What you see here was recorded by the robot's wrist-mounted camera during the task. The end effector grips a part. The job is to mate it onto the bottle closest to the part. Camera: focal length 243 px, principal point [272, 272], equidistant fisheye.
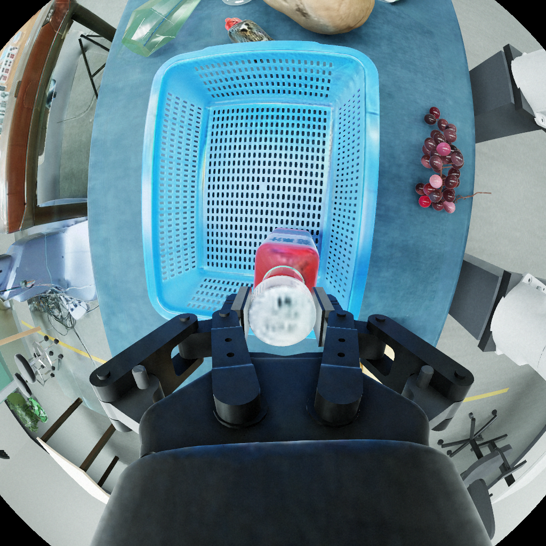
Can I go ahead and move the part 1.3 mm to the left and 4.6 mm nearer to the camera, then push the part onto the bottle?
No. That move goes the wrong way. Tilt the part's back end 5.8° to the left, pivoting on its leading end. Shift the part 1.3 mm to the left and 4.6 mm further from the camera. Then guide it straight on.
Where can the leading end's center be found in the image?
[281, 306]
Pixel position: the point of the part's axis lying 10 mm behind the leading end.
[281, 313]
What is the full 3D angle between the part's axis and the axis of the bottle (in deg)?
5.9
